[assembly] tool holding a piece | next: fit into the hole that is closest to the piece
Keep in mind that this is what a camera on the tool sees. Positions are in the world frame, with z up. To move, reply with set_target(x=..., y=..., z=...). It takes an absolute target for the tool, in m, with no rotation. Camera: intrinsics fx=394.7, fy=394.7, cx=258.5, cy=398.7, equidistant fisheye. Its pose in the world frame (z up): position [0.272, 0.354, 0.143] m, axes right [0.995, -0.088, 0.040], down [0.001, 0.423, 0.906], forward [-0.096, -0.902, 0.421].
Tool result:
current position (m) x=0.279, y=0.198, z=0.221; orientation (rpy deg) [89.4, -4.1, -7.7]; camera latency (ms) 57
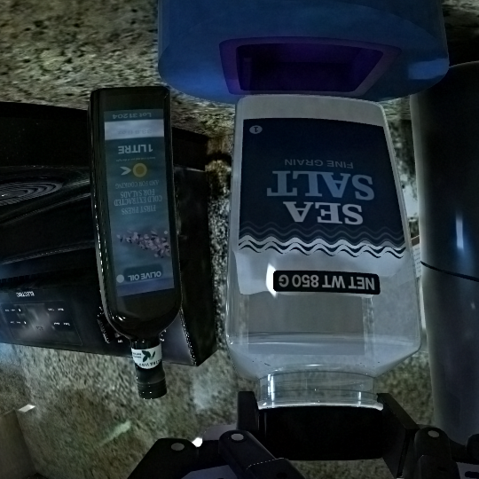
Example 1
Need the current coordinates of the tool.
x=0.279, y=0.198, z=0.221
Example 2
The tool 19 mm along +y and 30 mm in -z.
set_target(x=0.279, y=0.217, z=0.191)
